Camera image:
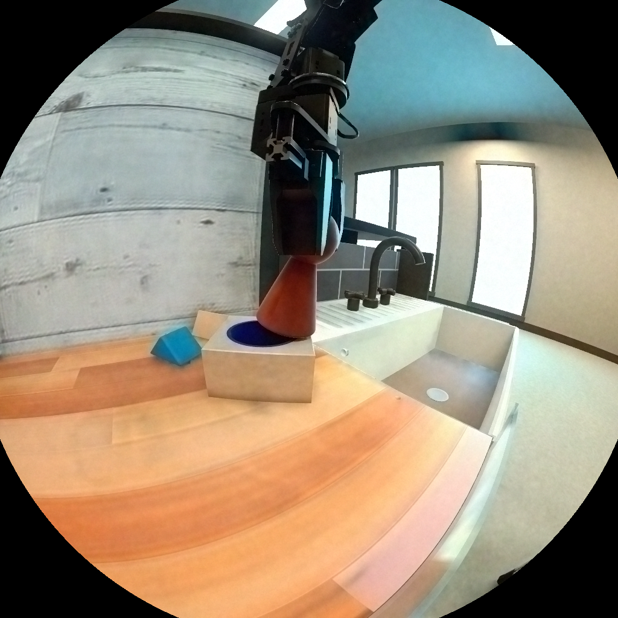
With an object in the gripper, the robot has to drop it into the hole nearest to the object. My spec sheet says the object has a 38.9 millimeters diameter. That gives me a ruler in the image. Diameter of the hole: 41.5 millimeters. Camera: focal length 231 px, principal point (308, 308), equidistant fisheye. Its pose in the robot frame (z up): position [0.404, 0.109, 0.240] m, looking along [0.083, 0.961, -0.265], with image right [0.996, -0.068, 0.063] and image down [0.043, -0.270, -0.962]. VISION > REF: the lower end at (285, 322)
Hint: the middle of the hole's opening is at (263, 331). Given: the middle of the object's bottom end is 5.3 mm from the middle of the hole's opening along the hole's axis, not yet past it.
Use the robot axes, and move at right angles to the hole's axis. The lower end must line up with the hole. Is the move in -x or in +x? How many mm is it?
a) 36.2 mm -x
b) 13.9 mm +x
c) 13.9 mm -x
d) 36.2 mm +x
c

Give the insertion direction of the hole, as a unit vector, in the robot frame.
[0.00, 0.00, -1.00]

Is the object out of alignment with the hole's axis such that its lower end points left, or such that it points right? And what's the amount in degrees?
left, 13°

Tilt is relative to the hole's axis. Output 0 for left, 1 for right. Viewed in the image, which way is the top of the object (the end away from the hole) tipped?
1

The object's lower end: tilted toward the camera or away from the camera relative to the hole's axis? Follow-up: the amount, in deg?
away, 7°

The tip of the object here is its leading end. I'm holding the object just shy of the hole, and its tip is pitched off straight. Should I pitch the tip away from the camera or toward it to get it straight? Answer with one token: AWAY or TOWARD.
TOWARD

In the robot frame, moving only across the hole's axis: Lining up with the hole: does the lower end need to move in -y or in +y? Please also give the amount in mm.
-y, 4.1 mm

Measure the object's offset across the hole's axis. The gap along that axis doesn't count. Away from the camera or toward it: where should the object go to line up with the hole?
Toward it

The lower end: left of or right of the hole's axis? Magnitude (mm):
right, 14.2 mm

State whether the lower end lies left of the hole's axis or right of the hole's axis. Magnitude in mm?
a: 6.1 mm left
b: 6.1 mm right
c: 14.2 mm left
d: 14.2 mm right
d

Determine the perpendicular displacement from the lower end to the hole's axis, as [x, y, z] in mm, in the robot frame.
[-13.9, -4.1, 0.0]
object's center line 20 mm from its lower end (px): (294, 293)
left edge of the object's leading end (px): (255, 315)
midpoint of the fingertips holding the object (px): (309, 253)
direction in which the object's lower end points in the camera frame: [-0.29, 0.90, 0.33]
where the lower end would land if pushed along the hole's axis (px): (285, 330)
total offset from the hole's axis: 14.5 mm
